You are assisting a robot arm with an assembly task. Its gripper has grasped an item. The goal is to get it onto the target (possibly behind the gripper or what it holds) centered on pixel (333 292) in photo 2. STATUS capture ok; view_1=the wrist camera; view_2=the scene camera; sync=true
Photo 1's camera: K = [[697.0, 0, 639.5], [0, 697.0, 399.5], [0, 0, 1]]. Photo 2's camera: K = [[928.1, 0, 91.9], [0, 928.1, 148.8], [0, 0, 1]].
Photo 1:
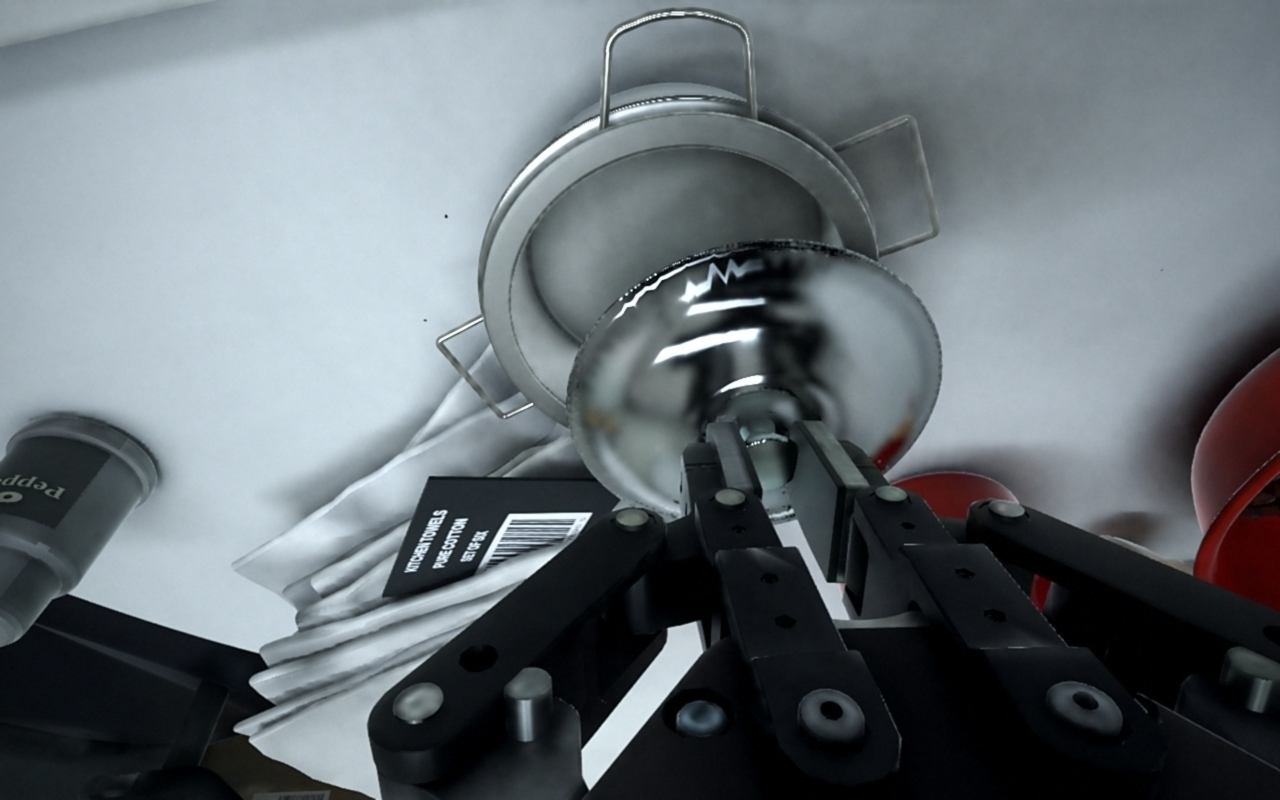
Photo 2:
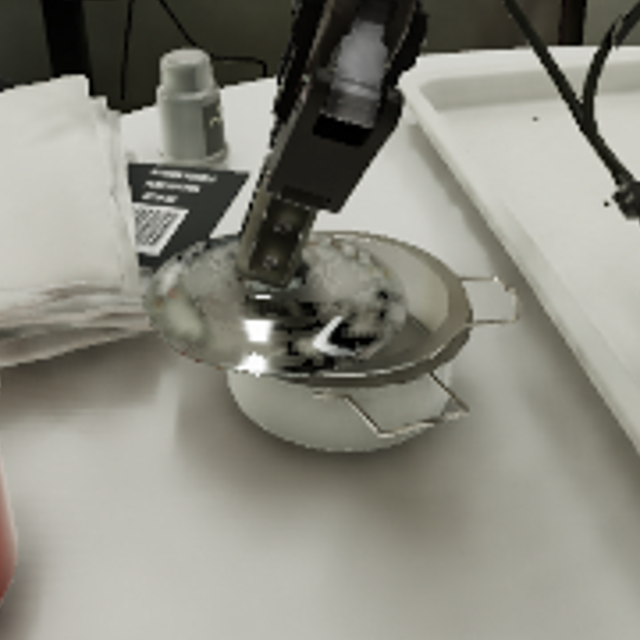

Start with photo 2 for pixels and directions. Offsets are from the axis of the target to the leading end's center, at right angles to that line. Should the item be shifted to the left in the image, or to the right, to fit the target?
It should be shifted to the right.
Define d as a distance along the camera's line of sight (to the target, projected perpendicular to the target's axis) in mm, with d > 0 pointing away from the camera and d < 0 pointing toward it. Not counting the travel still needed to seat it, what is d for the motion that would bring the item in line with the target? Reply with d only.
17.5
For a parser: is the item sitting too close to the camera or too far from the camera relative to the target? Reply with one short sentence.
It is too close to the camera.
